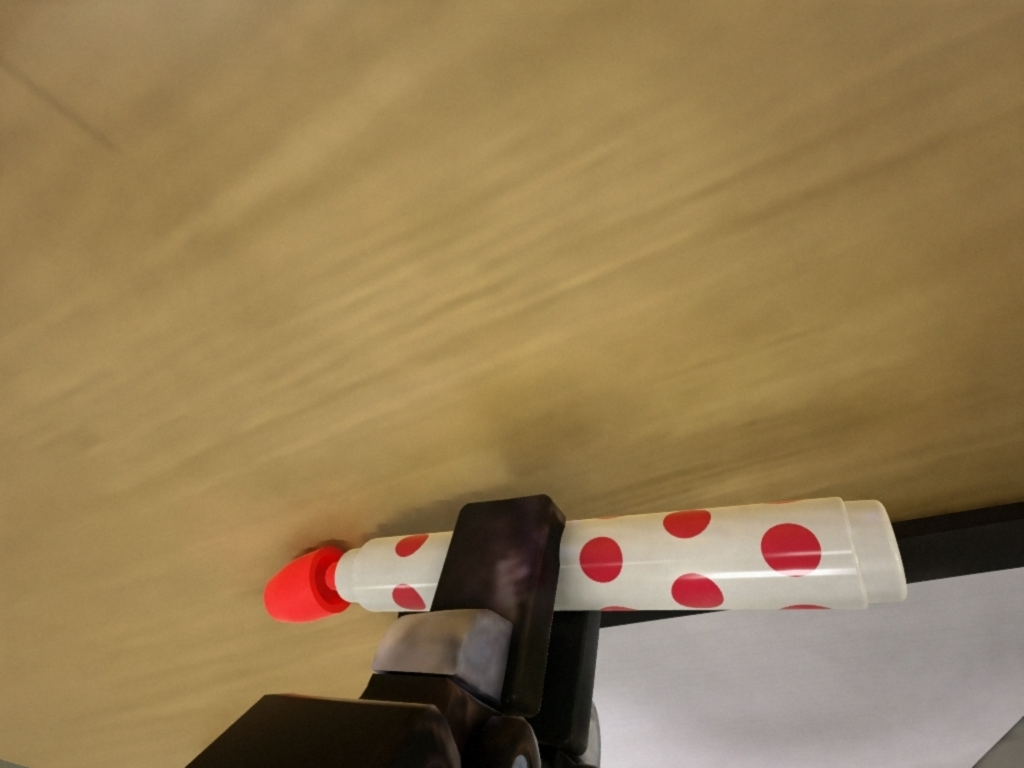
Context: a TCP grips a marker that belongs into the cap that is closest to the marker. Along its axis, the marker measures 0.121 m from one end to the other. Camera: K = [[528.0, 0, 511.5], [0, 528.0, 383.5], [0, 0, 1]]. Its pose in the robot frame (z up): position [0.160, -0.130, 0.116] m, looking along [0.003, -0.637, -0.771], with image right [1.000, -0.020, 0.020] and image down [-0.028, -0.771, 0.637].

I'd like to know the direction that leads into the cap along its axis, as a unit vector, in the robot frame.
[-0.88, -0.47, 0.00]
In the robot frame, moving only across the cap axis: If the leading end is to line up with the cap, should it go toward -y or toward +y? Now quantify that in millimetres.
-y, 4 mm
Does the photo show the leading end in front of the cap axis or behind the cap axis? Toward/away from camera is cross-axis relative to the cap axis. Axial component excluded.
in front
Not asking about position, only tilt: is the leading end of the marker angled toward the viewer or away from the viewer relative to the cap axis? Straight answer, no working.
away
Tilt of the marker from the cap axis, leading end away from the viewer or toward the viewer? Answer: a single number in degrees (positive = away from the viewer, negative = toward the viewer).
+8
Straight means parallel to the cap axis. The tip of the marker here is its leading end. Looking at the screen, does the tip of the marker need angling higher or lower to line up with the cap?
Lower
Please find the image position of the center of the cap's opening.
[333, 579]
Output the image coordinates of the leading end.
[332, 576]
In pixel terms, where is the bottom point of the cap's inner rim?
[340, 604]
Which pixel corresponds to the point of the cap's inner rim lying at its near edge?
[315, 585]
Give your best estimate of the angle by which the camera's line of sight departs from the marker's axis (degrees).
43 degrees
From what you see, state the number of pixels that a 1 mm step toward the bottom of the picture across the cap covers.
3.9
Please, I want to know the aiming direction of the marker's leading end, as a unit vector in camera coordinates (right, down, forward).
[-0.87, 0.20, 0.46]
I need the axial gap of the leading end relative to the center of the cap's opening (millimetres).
4 mm
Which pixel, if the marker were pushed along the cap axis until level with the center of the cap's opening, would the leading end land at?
[320, 580]
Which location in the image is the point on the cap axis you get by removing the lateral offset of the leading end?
[345, 574]
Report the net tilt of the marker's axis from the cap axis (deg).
14 degrees
